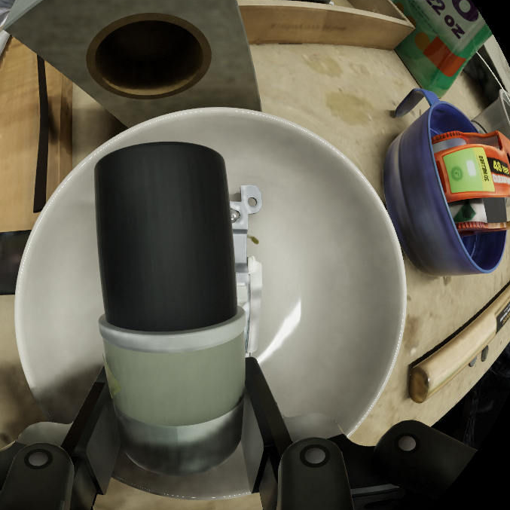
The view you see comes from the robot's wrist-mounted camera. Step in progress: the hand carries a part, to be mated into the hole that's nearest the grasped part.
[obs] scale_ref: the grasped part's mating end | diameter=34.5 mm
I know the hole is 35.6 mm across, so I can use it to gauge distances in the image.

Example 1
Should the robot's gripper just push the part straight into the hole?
Not yet. Tilt the part's tail end 8.4° towards the camera, pivoting on its leading end. Then push it straight in.

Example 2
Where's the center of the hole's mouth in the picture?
[149, 62]

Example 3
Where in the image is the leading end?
[158, 162]

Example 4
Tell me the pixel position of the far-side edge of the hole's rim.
[152, 95]

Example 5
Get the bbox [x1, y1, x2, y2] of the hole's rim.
[94, 20, 203, 95]

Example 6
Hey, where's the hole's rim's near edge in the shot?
[144, 20]

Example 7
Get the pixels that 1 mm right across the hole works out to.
3.1

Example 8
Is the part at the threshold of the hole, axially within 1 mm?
no

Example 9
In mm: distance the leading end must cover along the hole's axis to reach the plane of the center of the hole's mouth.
37 mm

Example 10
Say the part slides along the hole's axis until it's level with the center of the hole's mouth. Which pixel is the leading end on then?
[148, 62]

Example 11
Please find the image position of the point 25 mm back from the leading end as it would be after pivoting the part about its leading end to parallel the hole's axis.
[166, 258]
